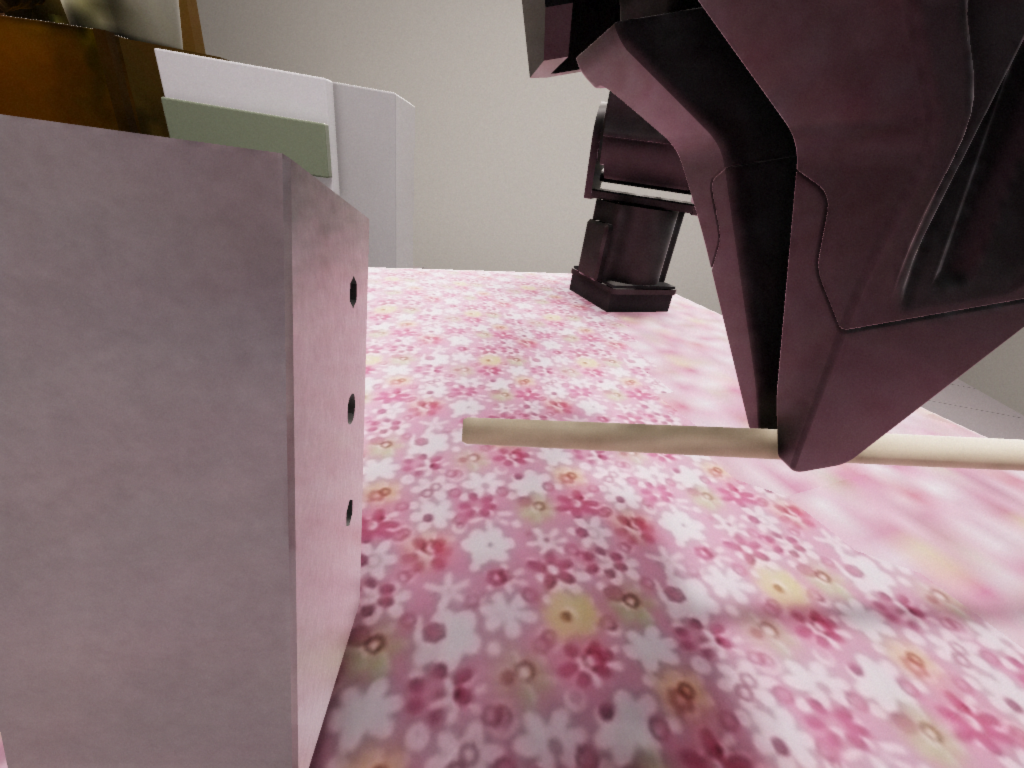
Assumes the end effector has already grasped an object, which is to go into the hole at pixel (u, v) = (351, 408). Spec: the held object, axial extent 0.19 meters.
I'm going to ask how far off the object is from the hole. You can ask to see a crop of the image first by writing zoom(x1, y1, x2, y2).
zoom(240, 160, 710, 630)
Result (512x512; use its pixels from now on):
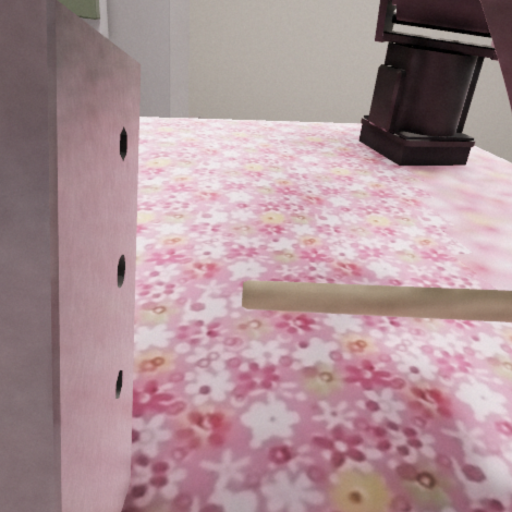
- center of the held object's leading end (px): [242, 294]
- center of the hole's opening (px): [121, 271]
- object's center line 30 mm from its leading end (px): [425, 302]
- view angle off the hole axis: 77.7°
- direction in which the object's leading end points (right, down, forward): [-0.99, -0.06, -0.13]
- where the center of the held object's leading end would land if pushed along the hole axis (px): [109, 287]
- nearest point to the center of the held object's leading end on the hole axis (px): [242, 278]

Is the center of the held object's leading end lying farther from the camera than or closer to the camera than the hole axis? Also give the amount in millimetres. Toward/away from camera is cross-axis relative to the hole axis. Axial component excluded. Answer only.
closer, 6.9 mm

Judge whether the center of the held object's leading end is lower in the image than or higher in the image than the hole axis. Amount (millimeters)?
lower, 2.6 mm
